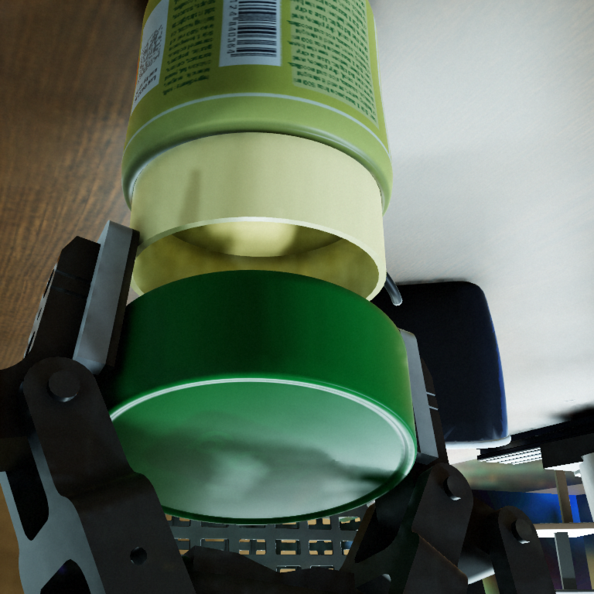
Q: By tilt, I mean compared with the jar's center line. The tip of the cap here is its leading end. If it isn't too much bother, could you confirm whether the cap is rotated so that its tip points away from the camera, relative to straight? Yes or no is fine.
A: Yes
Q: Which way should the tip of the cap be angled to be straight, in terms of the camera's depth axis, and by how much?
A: Toward the camera, 17°
